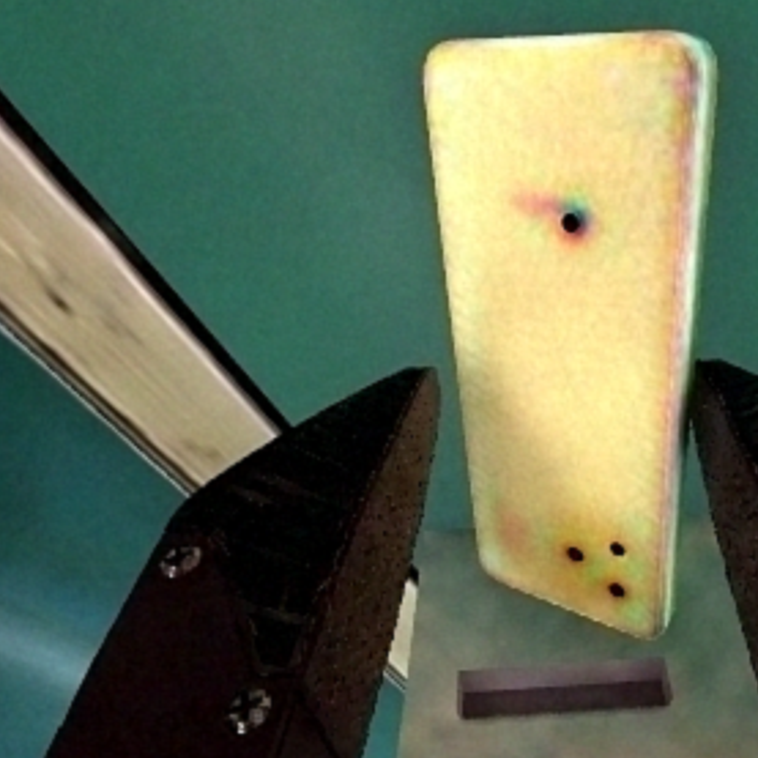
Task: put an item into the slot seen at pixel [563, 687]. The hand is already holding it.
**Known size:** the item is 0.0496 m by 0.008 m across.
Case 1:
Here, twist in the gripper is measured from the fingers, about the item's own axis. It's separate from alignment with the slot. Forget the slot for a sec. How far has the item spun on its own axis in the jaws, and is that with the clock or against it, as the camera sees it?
28 degrees with the clock

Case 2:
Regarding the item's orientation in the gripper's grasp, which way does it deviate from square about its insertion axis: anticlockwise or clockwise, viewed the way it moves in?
Clockwise

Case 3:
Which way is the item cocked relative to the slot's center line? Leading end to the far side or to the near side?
Near side

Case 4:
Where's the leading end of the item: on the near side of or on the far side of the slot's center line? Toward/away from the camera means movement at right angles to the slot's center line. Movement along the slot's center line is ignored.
Far side

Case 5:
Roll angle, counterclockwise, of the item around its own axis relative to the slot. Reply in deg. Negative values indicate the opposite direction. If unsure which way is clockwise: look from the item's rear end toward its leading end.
-32

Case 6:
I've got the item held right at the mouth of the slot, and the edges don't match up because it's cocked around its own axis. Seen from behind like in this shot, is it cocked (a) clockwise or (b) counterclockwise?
a

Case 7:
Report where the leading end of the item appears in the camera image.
(571, 599)

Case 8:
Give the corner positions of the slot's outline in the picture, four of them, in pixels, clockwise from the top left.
(458, 670), (664, 657), (674, 706), (455, 720)

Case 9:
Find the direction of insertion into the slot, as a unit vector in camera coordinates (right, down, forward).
[0.04, 0.79, 0.61]

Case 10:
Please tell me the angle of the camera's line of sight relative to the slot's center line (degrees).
27°

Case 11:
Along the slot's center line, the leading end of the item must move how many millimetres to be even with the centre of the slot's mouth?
23.6 mm

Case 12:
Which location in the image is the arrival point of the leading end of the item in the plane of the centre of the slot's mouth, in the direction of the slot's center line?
(572, 651)

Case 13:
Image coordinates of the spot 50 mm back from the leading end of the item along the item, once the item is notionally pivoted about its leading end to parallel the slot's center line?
(569, 451)
